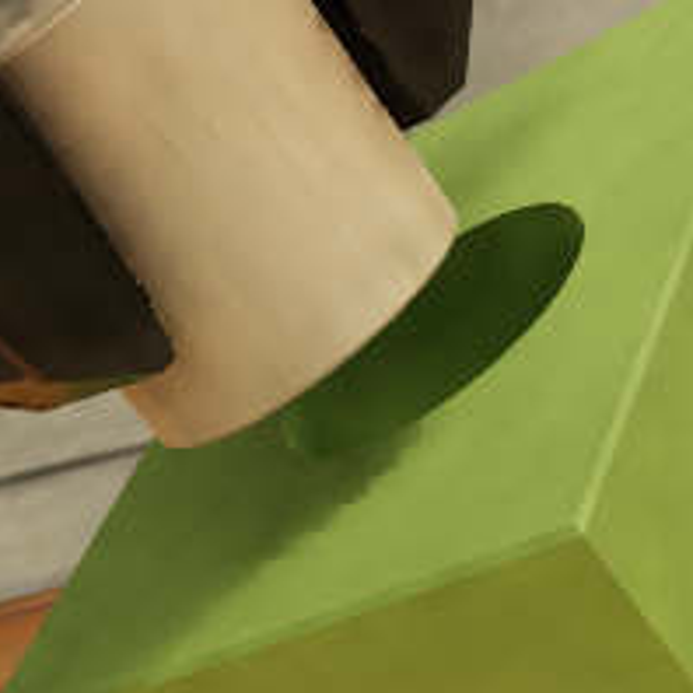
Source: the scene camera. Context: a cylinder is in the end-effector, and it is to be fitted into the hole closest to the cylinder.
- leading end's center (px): (308, 328)
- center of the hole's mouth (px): (429, 327)
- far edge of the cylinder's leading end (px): (284, 292)
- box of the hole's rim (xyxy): [284, 203, 584, 456]
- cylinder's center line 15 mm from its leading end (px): (184, 164)
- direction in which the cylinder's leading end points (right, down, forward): [0.56, 0.68, 0.47]
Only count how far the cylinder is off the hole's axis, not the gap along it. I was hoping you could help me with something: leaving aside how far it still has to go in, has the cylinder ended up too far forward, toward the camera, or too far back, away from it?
forward
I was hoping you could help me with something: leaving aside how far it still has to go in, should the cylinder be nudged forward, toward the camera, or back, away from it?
back
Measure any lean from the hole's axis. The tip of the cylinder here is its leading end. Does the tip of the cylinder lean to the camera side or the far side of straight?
It leans to the camera side, by 3.8°.
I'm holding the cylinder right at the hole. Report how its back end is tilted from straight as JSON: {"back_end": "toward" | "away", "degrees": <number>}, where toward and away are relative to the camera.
{"back_end": "away", "degrees": 3.8}
